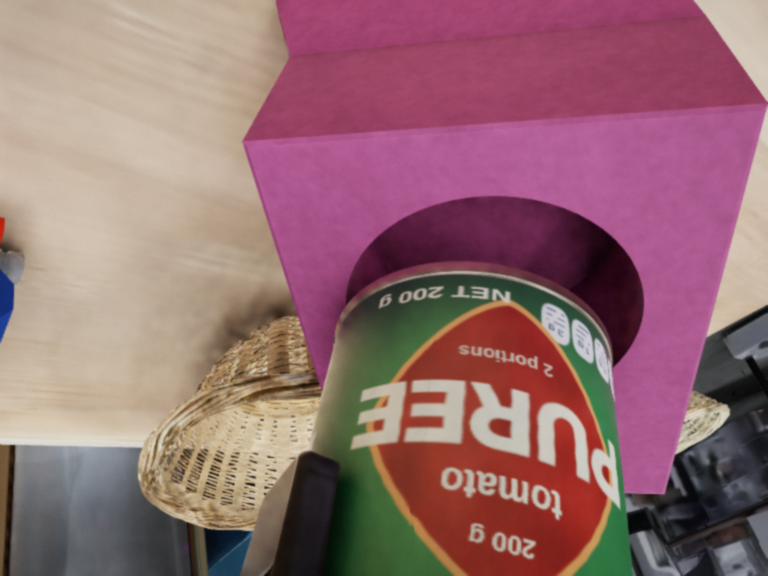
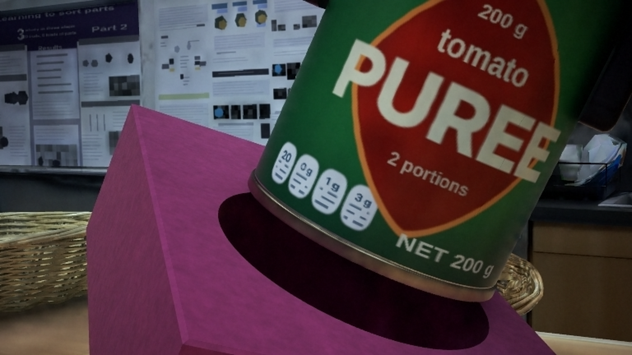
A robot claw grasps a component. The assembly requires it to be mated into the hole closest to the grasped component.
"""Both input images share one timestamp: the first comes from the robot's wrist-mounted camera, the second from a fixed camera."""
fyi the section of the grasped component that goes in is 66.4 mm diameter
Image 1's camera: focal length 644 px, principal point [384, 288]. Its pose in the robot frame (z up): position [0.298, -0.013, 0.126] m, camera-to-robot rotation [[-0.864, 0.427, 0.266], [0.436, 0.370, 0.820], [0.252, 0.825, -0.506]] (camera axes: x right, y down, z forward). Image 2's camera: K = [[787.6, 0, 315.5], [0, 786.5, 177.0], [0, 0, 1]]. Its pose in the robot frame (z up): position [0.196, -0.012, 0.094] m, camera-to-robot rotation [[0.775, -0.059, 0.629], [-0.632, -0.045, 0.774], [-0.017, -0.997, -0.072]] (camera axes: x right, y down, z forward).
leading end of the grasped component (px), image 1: [468, 356]
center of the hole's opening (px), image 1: [489, 318]
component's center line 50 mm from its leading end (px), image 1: [453, 564]
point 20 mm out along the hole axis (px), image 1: [489, 382]
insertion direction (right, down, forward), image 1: [0.12, -0.67, 0.74]
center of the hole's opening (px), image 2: [355, 261]
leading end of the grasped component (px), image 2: [369, 235]
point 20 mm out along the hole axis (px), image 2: [389, 188]
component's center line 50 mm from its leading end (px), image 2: [456, 49]
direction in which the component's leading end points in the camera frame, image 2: [-0.40, 0.90, 0.17]
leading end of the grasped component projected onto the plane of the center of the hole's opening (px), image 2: [362, 250]
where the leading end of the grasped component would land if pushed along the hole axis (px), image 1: [469, 343]
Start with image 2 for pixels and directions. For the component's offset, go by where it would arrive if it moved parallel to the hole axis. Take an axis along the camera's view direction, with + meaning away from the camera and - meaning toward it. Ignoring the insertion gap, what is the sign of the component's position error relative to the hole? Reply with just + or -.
+
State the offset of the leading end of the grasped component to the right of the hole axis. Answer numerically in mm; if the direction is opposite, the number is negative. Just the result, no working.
0.3
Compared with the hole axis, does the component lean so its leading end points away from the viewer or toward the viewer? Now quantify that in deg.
toward, 5°
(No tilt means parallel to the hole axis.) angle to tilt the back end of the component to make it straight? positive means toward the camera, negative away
+5°
